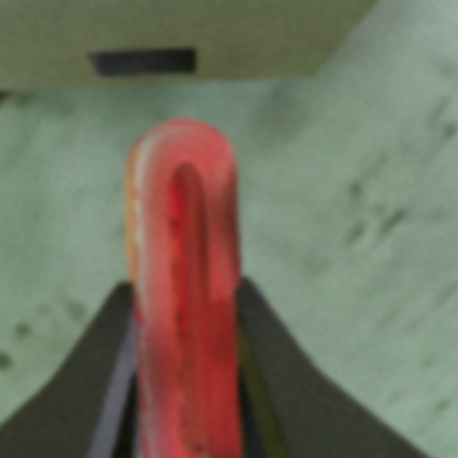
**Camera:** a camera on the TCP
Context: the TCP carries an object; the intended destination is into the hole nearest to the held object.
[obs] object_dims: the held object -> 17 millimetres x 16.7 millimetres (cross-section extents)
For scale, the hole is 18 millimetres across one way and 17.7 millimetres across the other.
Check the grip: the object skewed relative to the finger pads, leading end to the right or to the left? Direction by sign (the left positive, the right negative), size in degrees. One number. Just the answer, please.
0.1
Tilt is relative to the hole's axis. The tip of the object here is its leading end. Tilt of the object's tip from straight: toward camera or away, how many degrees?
Toward, 4.6°
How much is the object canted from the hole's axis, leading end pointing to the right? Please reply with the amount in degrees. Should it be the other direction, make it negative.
0.4
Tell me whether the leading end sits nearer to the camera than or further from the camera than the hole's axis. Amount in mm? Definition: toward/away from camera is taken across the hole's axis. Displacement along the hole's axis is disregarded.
Unclear from this view: somewhere between 3 mm nearer and 8 mm further. A closer look or another angle would help.
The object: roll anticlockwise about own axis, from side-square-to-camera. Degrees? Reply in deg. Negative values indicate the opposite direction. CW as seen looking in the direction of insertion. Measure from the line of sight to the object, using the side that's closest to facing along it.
-8.5
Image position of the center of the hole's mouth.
(145, 63)
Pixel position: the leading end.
(176, 122)
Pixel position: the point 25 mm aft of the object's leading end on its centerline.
(181, 268)
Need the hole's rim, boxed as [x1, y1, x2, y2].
[85, 47, 199, 77]
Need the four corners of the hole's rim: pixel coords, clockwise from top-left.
(85, 52), (199, 47), (197, 72), (99, 77)
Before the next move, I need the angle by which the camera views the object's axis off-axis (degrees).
85.8
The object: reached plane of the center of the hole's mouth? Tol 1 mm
no
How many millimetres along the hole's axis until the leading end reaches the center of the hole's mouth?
10 mm
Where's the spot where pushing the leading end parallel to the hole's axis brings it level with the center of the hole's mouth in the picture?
(173, 64)
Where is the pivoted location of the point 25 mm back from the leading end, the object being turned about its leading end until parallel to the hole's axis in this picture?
(183, 270)
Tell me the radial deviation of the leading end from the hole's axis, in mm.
5
